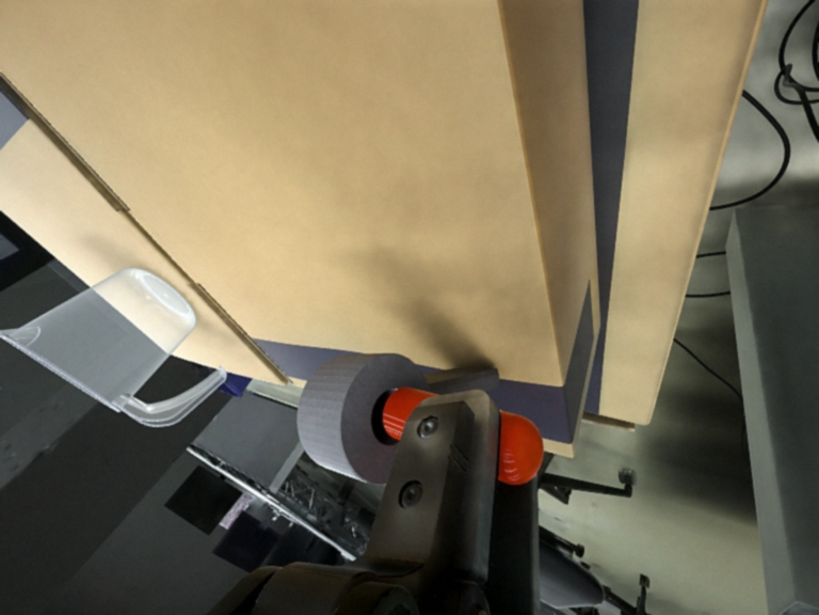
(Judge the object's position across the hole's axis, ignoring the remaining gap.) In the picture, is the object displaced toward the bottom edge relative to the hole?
No
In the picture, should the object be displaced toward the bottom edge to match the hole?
Yes
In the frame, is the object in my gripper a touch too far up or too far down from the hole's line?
up
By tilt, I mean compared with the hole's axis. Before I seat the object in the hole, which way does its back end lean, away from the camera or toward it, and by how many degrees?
Toward the camera, by 3 degrees.
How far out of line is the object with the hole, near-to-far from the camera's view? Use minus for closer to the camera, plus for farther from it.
+1.6 mm
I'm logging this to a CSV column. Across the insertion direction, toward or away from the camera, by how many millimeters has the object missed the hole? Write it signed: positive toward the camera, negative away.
-1.6
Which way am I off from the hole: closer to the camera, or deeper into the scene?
Deeper into the scene.
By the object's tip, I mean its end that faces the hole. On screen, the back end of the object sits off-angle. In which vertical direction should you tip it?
Up
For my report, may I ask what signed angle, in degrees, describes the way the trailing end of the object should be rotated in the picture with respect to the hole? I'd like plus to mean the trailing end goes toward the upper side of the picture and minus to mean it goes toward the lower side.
+7°
